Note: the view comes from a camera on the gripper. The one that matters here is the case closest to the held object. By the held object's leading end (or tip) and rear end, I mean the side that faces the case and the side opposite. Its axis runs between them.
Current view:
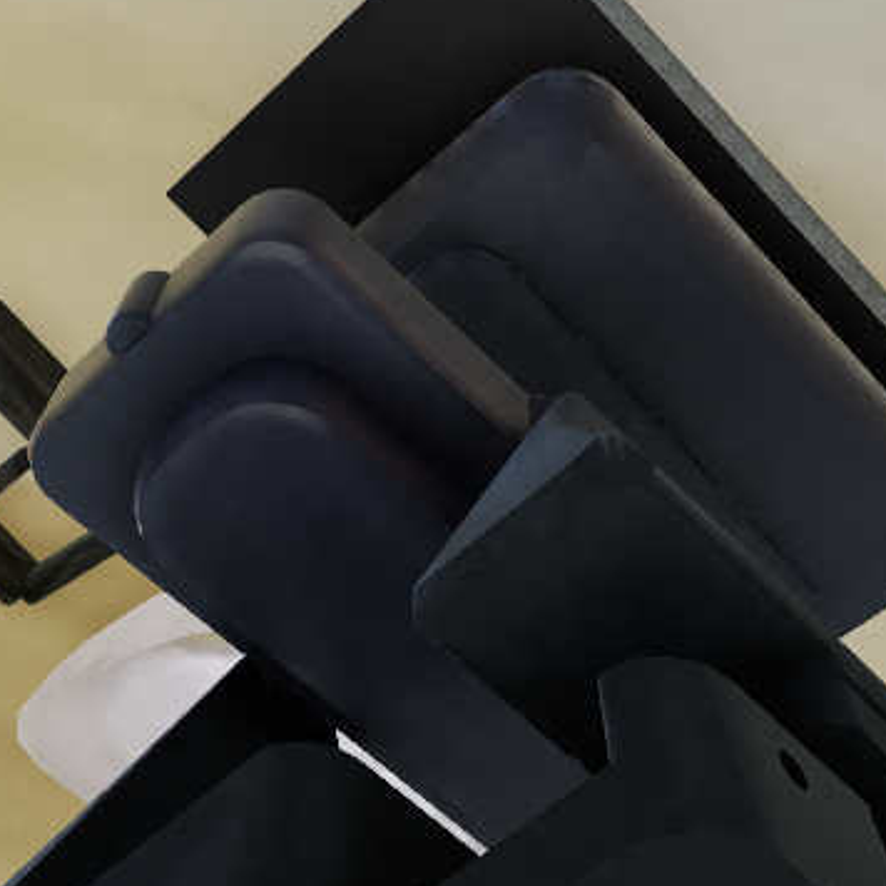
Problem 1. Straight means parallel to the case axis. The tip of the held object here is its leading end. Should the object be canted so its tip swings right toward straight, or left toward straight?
Right

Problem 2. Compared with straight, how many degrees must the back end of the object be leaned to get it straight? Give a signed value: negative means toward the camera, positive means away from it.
-4°

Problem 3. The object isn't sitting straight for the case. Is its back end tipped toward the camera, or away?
Away

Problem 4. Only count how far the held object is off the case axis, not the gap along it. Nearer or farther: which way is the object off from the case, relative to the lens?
Nearer

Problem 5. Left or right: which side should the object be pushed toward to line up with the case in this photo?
right

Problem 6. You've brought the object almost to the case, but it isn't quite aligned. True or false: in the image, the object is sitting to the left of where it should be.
True

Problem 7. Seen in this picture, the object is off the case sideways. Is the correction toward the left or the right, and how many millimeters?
Toward the right, 27 mm
